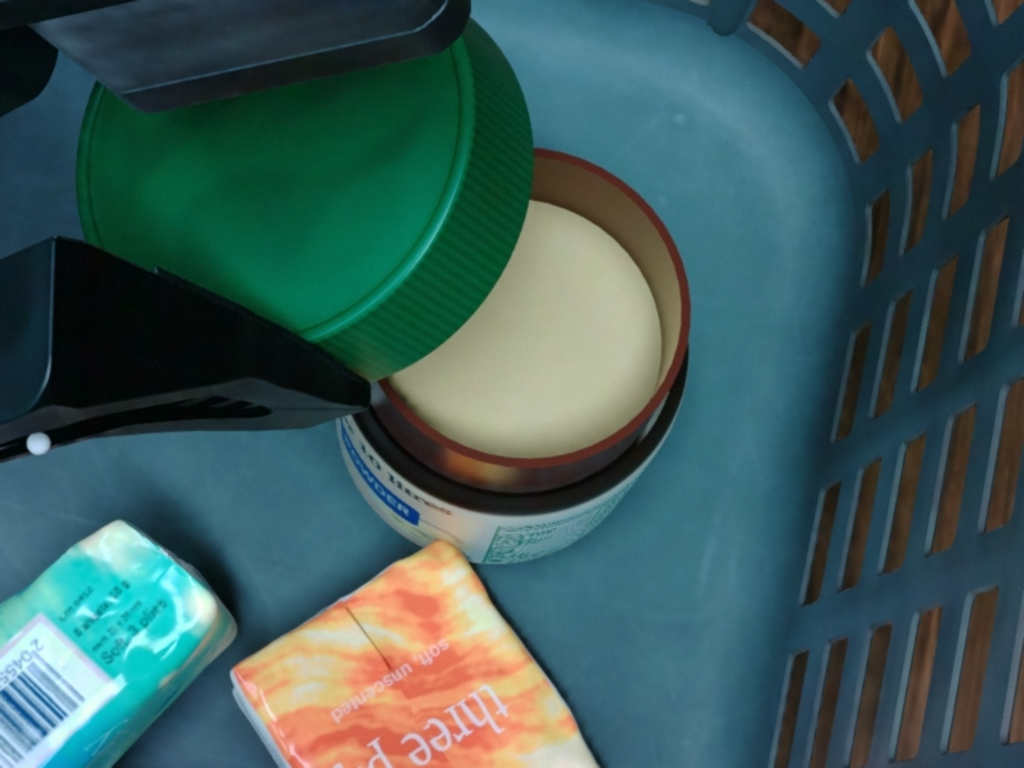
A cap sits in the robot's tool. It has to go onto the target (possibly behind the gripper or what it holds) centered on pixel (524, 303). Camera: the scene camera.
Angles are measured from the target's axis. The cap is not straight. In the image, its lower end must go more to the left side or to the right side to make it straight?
left
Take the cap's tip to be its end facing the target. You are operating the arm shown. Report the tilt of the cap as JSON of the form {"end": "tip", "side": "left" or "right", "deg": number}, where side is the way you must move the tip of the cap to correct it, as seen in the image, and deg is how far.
{"end": "tip", "side": "left", "deg": 26}
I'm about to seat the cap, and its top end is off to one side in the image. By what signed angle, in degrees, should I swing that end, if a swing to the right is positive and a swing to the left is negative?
26°
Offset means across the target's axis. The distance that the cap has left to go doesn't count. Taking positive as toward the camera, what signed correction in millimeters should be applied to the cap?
+4.6 mm
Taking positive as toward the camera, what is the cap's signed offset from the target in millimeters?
-4.6 mm
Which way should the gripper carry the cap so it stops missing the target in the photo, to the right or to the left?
It should carry it to the right.
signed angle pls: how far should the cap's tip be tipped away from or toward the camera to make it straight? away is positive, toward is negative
-6°
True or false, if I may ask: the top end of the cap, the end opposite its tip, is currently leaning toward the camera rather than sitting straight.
True
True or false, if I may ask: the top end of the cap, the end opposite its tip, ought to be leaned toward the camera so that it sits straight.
False
